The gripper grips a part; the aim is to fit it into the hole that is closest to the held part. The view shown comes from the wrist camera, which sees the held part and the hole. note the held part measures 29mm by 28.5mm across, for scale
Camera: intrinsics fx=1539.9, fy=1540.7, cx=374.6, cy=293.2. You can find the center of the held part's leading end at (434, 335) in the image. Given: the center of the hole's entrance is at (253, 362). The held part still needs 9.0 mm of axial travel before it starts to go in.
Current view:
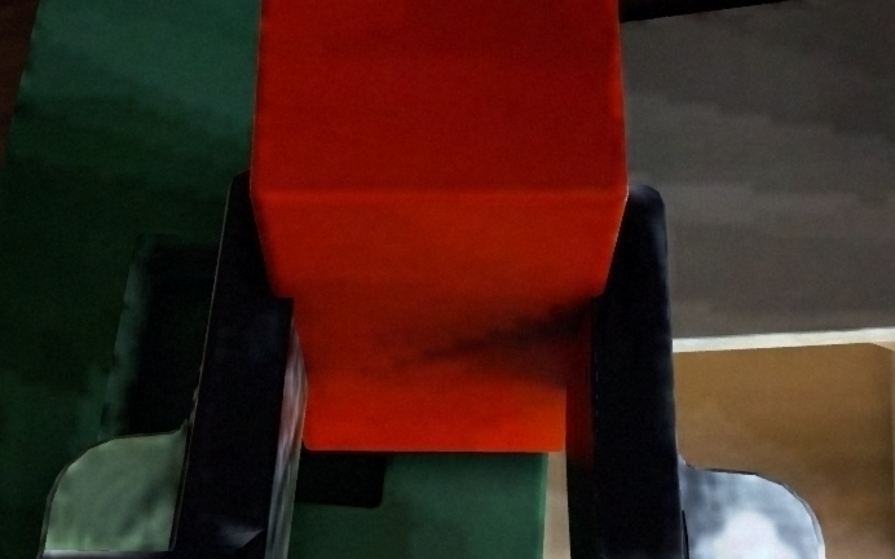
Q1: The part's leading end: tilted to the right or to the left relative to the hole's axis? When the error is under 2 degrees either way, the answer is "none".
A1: none

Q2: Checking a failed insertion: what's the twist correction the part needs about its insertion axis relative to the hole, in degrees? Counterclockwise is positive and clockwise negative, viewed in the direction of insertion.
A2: -5°

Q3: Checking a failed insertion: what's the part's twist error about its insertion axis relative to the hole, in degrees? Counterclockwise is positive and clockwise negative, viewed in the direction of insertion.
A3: 5°

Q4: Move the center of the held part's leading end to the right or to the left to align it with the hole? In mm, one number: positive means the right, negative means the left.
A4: -21.5

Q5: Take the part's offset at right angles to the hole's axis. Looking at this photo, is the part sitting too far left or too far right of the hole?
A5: It's sitting too far right.

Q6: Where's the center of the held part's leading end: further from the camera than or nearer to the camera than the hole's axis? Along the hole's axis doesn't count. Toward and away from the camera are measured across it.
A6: Nearer

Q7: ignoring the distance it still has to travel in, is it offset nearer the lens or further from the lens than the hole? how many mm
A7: nearer the lens, 3.7 mm

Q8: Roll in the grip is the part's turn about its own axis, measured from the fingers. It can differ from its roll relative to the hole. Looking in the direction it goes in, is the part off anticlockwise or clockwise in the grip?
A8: anticlockwise

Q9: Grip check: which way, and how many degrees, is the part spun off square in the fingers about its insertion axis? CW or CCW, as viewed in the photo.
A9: CCW 3°

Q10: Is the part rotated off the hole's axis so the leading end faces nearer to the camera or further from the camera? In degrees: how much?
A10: Further, 1 degree

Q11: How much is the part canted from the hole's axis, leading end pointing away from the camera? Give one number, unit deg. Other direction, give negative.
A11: 1
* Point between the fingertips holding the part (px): (444, 222)
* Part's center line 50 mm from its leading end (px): (438, 101)
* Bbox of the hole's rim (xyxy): [88, 229, 407, 509]
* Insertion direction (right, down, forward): [0.04, 0.44, 0.90]
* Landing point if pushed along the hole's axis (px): (434, 366)
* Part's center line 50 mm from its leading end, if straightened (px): (434, 92)
